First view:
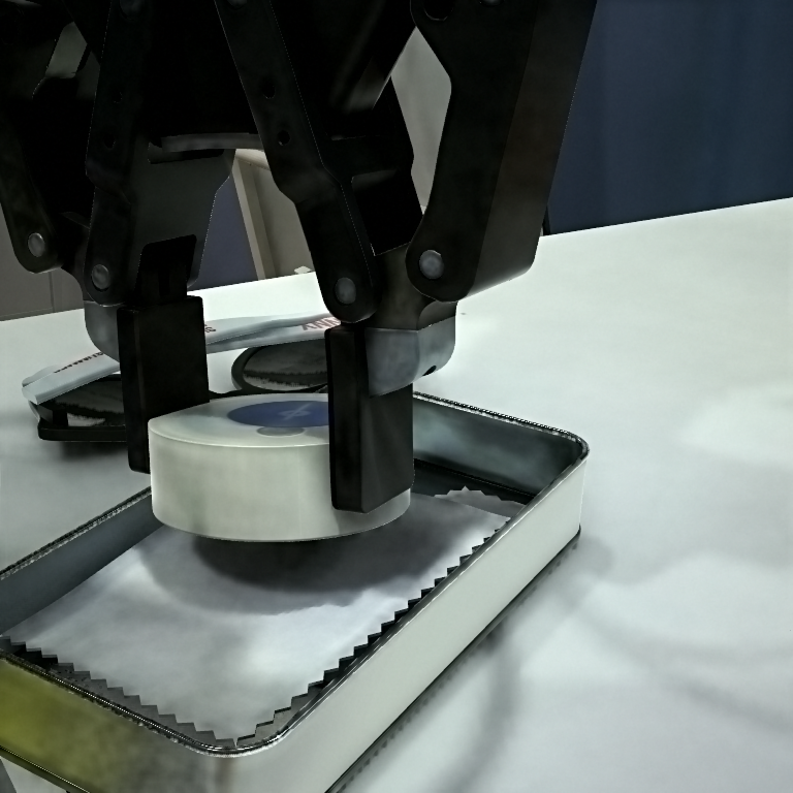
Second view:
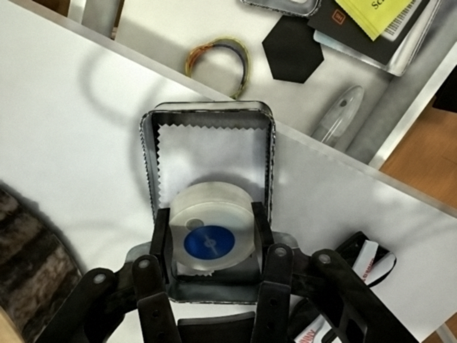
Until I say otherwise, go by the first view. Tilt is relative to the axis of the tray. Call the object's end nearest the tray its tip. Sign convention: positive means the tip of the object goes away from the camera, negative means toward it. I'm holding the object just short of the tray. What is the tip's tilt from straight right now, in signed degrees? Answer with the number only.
-13
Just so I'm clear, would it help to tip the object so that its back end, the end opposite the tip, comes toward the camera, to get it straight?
Yes
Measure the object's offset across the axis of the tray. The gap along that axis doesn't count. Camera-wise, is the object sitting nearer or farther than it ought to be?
nearer
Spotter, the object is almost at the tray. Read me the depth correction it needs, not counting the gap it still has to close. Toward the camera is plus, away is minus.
-6.5 mm
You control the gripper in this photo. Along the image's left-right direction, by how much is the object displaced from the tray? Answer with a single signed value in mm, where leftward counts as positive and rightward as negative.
+6.3 mm
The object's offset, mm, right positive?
-6.3 mm
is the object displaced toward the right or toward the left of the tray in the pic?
toward the left
